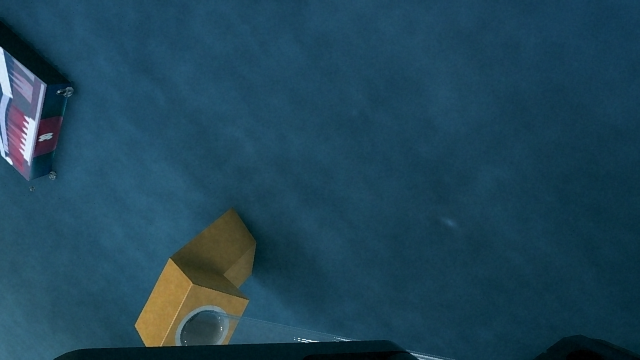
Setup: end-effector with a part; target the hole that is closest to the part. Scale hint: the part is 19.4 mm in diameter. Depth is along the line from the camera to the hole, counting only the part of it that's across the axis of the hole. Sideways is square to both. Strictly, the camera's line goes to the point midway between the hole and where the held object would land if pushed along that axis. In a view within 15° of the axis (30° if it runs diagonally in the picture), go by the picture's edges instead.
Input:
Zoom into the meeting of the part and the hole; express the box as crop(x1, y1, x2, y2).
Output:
crop(140, 230, 270, 360)
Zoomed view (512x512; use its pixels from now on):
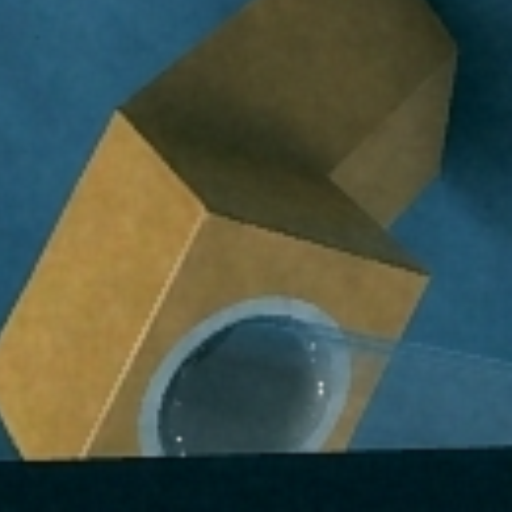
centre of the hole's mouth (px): (248, 400)
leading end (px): (246, 402)
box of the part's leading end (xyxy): [168, 312, 319, 495]
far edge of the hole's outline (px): (291, 456)
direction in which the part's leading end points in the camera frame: [-0.74, 0.08, 0.67]
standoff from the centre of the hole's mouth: 5.8 mm
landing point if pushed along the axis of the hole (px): (227, 378)

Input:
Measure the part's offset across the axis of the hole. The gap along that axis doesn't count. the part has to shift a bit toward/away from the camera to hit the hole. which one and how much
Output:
away, 4.3 mm

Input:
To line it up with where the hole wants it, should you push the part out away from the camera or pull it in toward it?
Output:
Push out

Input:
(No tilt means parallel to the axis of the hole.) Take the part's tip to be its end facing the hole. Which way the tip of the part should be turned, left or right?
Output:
It should be turned to the right.

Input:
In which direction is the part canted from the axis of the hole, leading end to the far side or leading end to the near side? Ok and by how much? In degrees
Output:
far side, 7°
